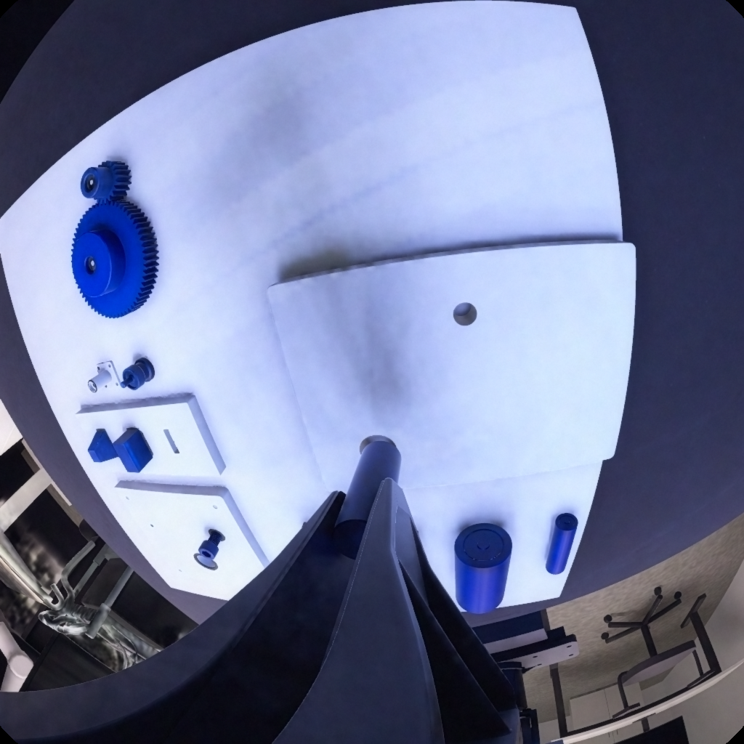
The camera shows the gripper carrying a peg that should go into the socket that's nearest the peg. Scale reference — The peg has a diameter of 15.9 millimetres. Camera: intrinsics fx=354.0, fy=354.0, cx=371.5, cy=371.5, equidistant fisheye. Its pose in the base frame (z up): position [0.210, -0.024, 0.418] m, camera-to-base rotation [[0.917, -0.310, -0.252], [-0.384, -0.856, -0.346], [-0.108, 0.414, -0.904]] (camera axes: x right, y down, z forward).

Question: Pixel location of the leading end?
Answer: (381, 458)
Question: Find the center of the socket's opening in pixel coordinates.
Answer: (378, 450)
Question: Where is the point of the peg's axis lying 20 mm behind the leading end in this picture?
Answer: (374, 485)
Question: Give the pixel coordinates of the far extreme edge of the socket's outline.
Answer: (376, 464)
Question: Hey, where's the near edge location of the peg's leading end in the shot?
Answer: (384, 440)
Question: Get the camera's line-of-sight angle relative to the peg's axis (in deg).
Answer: 29.5 degrees
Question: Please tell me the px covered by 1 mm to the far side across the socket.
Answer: 1.7
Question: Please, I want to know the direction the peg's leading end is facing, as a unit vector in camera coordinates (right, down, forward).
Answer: [0.14, -0.25, 0.96]
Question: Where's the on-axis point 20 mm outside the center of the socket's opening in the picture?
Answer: (373, 479)
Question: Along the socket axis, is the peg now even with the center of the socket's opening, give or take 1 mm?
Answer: No
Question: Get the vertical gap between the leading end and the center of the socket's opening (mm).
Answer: 19.6 mm
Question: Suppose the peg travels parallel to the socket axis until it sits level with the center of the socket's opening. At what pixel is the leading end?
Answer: (385, 430)
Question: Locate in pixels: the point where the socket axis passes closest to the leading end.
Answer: (373, 478)
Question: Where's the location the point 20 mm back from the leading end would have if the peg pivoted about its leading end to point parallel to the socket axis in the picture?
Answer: (376, 493)
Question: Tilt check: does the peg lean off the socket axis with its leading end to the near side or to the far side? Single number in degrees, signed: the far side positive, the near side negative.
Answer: +9.4
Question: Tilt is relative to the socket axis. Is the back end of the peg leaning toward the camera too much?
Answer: Yes
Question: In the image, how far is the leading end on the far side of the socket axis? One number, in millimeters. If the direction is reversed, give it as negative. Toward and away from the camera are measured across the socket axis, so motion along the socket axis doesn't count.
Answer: -11.5
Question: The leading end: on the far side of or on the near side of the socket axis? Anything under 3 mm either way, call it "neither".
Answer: Near side
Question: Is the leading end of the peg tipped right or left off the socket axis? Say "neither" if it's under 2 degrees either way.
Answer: Right
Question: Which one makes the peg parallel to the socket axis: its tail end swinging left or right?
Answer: Right
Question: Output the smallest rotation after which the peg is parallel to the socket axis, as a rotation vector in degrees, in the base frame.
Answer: [10, -2, 0]
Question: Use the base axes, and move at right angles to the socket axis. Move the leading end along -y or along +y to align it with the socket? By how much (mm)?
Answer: -y, 9.2 mm
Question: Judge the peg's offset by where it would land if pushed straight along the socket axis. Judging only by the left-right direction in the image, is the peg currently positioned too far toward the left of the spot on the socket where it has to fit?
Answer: No
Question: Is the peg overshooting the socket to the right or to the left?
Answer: right
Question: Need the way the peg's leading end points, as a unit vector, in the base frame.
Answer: [-0.03, -0.17, -0.99]
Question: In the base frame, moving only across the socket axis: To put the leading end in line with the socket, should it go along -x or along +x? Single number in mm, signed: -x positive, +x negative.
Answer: +7.2
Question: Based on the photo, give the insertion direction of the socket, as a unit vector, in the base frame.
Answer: [0.00, 0.00, -1.00]
